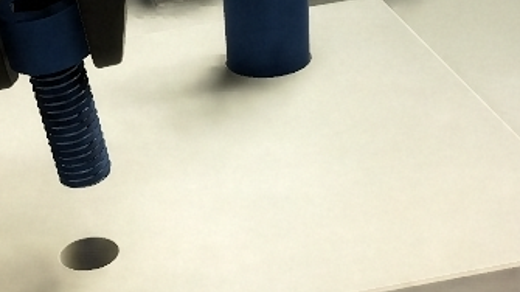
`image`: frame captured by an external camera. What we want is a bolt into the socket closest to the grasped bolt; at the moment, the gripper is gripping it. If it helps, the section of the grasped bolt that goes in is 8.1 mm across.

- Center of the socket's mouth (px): (89, 253)
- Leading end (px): (86, 174)
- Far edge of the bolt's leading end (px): (83, 160)
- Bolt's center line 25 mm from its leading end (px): (43, 23)
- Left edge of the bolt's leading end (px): (59, 181)
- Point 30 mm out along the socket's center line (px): (59, 71)
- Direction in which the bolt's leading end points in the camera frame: [0.20, 0.76, 0.61]
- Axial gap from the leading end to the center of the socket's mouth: 11.3 mm
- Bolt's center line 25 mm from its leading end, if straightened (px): (61, 16)
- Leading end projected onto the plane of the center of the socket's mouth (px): (95, 237)
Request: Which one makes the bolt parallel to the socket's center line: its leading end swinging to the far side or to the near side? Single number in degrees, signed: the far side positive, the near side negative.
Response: -3
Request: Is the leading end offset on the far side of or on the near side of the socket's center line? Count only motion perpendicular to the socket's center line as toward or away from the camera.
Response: Far side
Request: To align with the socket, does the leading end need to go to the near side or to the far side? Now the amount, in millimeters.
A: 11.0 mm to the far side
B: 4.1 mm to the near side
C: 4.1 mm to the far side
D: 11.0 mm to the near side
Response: B
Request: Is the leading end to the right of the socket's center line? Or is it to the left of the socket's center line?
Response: Right
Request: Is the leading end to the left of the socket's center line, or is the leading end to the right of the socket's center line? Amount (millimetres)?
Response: Right, 1.4 mm
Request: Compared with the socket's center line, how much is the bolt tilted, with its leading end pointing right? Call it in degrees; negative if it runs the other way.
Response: 6
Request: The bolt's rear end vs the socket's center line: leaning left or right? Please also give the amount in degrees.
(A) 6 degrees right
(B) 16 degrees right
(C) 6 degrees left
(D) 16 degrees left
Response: C
